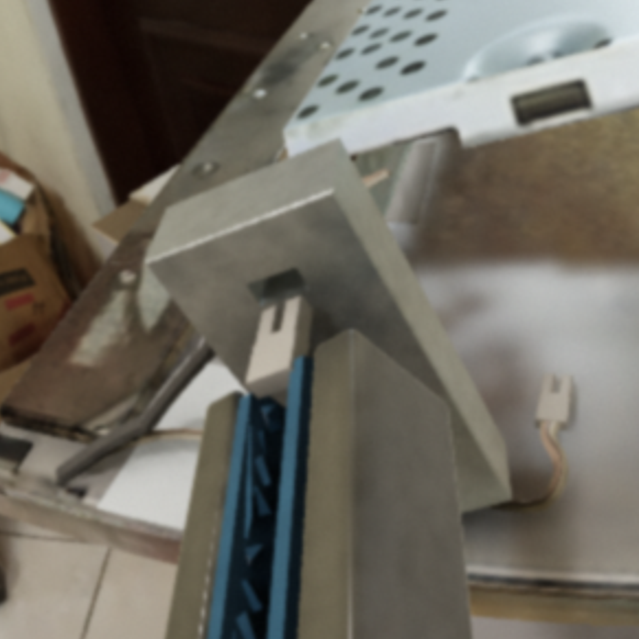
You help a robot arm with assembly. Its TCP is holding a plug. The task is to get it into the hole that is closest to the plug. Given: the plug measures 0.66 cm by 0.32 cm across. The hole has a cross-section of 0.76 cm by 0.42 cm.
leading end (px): (287, 310)
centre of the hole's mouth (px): (278, 287)
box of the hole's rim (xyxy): [245, 267, 311, 306]
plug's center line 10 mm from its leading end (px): (277, 365)
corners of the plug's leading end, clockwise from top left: (261, 310), (300, 293), (314, 310), (275, 326)
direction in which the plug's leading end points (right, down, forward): [0.09, -0.53, 0.85]
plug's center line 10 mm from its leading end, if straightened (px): (278, 365)
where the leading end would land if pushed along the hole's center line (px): (289, 300)

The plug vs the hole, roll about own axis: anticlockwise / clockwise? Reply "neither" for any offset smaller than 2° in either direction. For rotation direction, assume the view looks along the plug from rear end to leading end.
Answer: anticlockwise

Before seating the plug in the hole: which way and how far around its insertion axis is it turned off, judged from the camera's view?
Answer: counterclockwise 5.9°

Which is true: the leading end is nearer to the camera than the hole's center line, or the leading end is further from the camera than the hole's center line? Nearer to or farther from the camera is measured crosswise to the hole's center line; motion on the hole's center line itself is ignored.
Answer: further

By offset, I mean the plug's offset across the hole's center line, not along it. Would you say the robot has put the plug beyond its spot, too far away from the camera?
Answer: Yes

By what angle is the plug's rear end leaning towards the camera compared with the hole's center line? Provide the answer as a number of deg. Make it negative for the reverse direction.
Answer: 0.5
